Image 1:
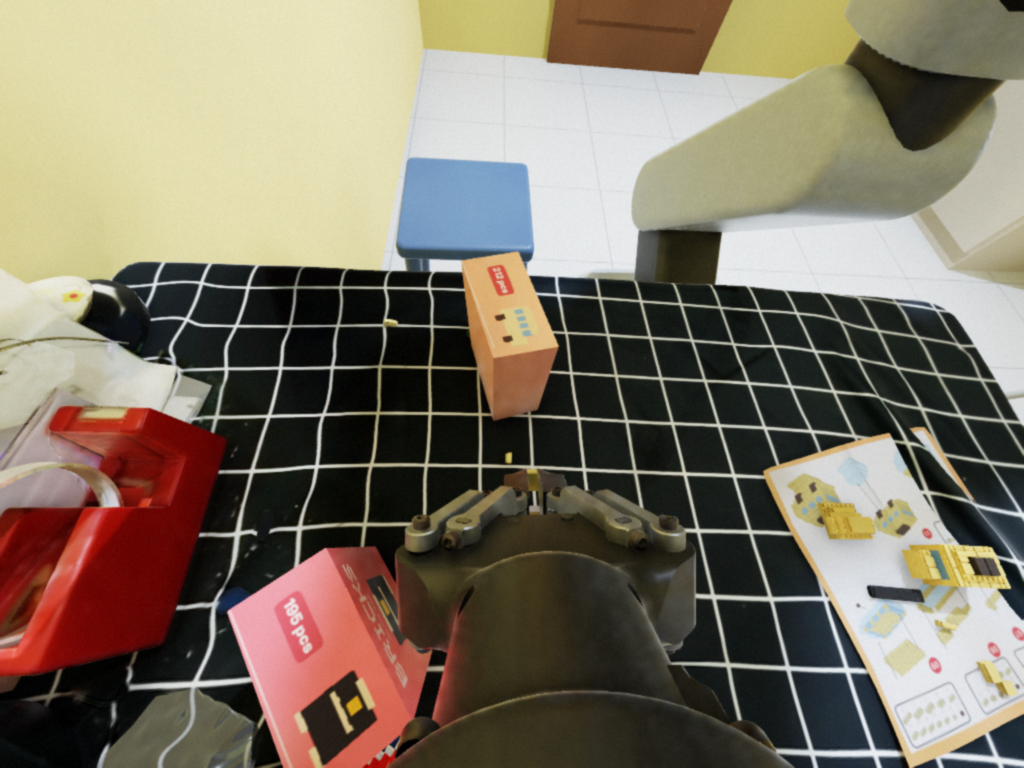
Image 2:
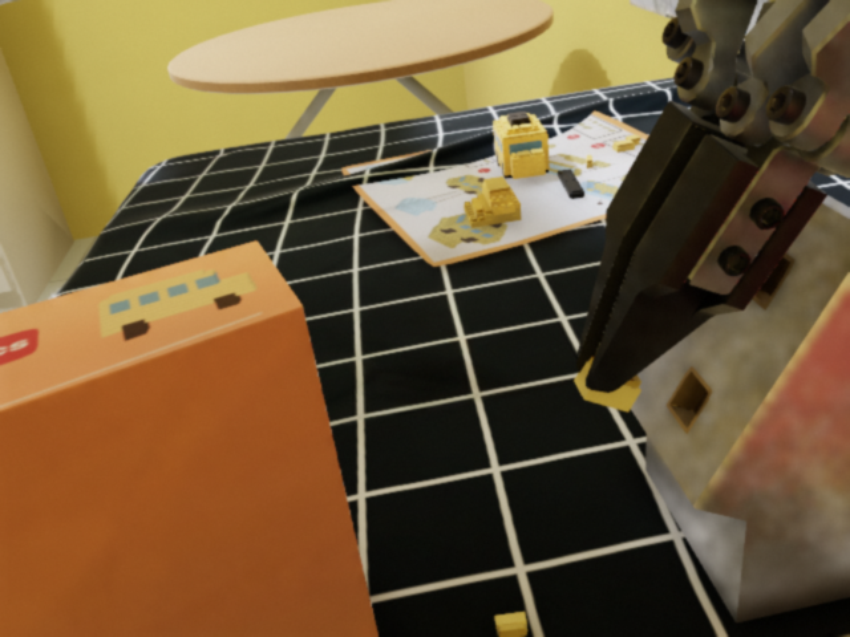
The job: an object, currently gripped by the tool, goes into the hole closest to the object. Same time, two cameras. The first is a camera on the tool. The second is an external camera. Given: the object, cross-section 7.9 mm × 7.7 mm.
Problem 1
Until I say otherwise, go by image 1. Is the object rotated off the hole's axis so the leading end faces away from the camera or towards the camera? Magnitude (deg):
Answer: 0.4° away
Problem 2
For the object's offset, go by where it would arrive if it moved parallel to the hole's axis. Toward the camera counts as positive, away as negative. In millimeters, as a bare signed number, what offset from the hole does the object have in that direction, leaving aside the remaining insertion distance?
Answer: -0.7
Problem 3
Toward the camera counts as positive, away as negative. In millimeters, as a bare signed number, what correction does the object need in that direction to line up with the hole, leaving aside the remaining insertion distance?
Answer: 0.7
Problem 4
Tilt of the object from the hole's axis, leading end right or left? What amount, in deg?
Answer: 0.3° left
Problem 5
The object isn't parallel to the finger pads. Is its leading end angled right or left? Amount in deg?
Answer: 2.0° left
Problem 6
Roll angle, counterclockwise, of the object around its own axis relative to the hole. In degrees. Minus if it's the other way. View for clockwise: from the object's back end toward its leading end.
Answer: -0.3
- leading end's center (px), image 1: (530, 489)
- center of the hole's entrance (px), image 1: (532, 515)
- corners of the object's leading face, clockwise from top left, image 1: (523, 487), (536, 487), (538, 491), (525, 491)
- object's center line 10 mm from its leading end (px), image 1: (531, 473)
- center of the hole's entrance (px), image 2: (688, 399)
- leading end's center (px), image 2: (630, 389)
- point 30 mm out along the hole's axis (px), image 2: (578, 367)
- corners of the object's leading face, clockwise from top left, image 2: (632, 366), (645, 384), (628, 412), (616, 393)
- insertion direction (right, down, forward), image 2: [0.92, 0.27, 0.28]
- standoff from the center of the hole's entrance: 0.0164 m
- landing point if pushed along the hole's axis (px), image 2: (689, 406)
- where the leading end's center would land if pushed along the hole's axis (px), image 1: (530, 515)
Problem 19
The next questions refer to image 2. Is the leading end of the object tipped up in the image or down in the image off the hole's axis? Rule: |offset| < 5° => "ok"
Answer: ok
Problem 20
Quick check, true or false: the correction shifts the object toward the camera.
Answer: False
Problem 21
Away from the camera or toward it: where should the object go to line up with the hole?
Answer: Away from it
